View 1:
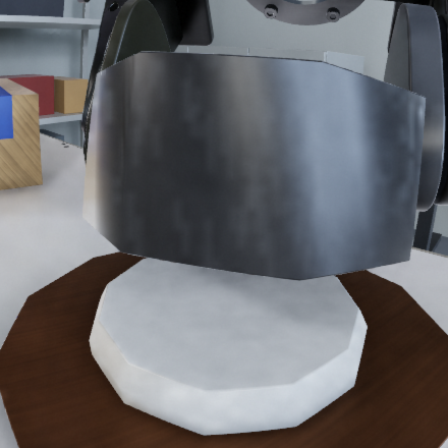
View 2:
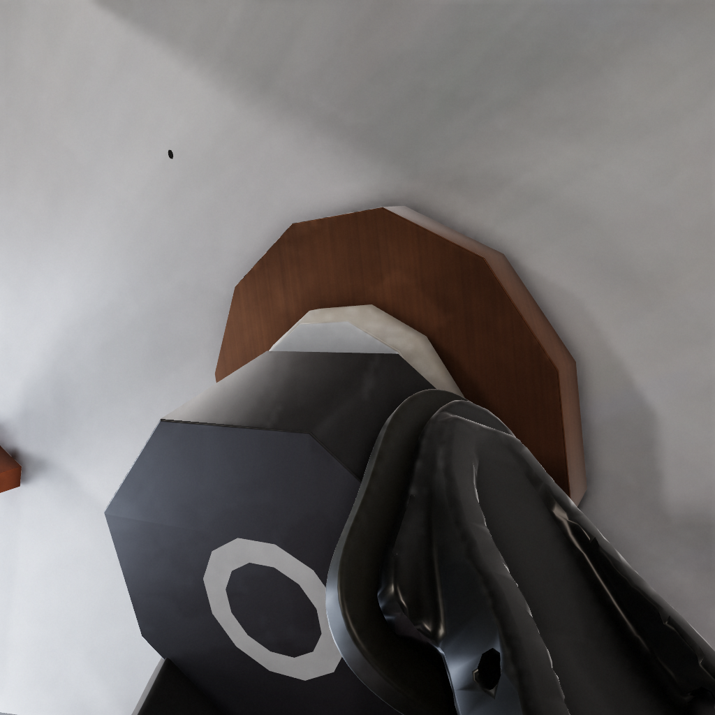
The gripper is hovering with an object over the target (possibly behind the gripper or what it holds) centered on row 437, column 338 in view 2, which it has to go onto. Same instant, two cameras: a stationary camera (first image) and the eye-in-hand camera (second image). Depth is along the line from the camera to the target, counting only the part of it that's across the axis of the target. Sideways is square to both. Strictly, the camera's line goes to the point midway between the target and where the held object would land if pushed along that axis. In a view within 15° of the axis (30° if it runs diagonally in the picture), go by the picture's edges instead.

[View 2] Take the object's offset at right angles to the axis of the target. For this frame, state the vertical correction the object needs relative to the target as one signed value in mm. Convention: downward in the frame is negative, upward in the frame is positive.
+13 mm
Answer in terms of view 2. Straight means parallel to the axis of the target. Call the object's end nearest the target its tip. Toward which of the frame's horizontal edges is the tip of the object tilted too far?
Toward the top edge
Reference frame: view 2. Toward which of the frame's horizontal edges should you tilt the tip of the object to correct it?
Toward the bottom edge
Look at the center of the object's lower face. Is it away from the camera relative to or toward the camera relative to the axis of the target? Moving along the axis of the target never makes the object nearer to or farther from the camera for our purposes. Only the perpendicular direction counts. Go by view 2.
Toward
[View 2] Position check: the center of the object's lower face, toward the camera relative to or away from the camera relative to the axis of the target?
Toward
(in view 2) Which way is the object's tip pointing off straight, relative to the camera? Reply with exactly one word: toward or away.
away
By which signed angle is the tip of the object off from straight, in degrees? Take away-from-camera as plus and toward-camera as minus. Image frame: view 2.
+3.5°
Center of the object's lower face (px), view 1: [246, 232]
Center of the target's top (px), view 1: [228, 300]
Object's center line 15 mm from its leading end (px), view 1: [253, 157]
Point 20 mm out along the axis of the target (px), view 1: [231, 194]
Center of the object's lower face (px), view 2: [357, 509]
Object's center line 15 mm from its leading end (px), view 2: [316, 558]
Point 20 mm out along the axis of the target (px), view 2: [265, 468]
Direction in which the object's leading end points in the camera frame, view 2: [0.45, -0.36, 0.82]
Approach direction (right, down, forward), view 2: [0.60, -0.18, 0.78]
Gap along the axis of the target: 8 mm
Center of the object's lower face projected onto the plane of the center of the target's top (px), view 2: [382, 495]
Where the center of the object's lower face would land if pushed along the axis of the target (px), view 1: [245, 265]
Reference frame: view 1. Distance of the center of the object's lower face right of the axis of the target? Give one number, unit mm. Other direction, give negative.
+3
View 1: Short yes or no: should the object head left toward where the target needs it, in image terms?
Yes
